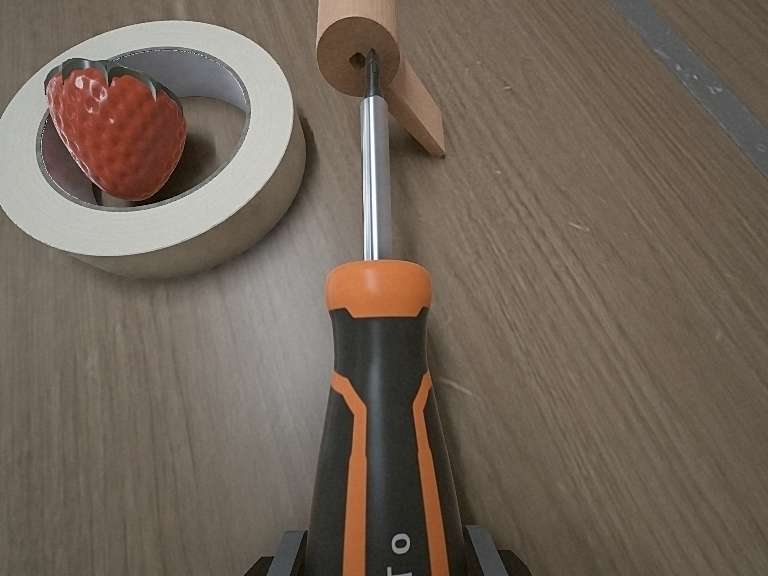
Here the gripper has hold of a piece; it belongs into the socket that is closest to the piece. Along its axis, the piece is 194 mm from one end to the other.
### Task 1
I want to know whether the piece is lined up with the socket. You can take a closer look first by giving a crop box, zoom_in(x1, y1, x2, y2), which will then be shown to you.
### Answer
zoom_in(260, 0, 430, 170)
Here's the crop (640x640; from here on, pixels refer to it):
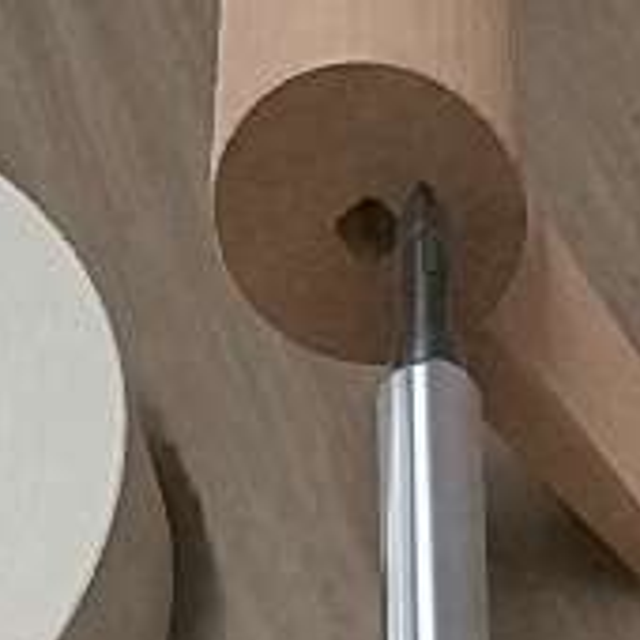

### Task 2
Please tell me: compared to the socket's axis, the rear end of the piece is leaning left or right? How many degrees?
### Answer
Right, 1°

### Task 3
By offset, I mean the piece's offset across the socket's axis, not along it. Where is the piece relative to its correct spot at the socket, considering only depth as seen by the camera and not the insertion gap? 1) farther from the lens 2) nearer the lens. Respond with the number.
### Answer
2

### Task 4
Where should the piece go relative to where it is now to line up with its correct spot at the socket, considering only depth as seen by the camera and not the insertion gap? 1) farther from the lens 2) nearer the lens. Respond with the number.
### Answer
1

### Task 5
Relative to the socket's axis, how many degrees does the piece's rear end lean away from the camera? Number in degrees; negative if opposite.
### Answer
10

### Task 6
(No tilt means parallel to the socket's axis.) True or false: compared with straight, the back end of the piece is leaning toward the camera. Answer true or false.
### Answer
false
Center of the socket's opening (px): (370,231)
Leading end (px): (423,187)
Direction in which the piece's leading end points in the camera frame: [-0.03, -0.99, 0.15]
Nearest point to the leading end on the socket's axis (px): (370,241)
